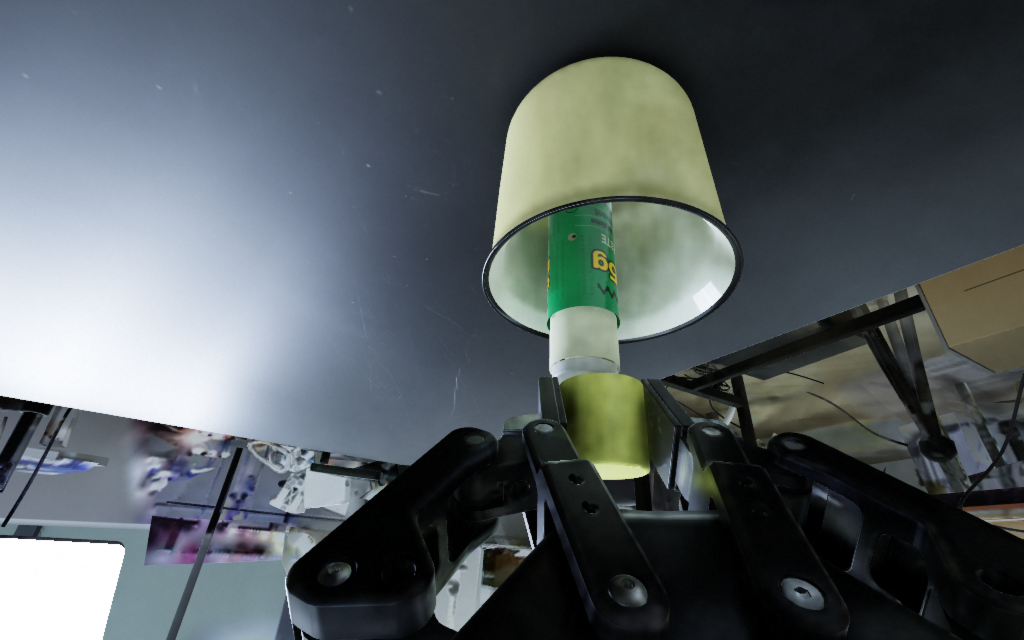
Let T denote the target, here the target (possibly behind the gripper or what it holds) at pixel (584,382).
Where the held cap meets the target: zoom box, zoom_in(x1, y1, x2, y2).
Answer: zoom_in(510, 340, 720, 550)
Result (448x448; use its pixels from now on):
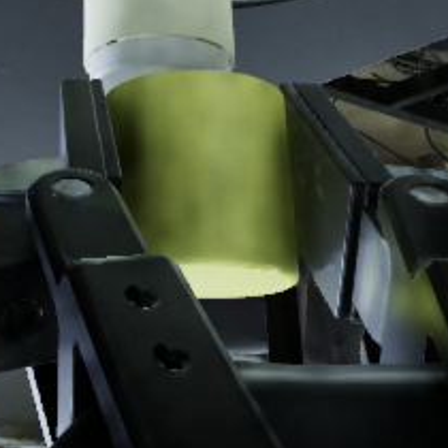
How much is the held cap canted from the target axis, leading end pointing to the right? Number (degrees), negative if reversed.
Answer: 0
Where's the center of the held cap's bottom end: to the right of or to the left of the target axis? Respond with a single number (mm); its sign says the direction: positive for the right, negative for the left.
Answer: 5.6
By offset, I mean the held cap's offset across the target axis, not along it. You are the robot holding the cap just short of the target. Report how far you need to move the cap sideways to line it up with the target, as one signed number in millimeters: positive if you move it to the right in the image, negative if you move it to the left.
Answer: -5.6 mm
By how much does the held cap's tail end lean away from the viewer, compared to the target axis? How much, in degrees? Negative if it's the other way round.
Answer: 1
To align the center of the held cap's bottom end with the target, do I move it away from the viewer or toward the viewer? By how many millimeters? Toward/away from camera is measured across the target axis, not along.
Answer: 5.3 mm away
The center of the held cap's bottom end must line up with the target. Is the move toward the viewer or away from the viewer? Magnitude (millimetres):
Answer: 5.3 mm away
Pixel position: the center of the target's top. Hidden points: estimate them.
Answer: [159, 91]
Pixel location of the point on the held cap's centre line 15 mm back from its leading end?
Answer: [196, 189]
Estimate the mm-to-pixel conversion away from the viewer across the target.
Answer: 2.1
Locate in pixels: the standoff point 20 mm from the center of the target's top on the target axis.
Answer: [162, 202]
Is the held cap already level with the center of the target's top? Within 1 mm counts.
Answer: No
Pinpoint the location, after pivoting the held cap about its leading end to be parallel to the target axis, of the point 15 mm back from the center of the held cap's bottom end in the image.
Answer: [196, 188]
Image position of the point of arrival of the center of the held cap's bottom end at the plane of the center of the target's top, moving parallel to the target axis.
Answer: [191, 79]
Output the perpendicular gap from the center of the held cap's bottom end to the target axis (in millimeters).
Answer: 7.7
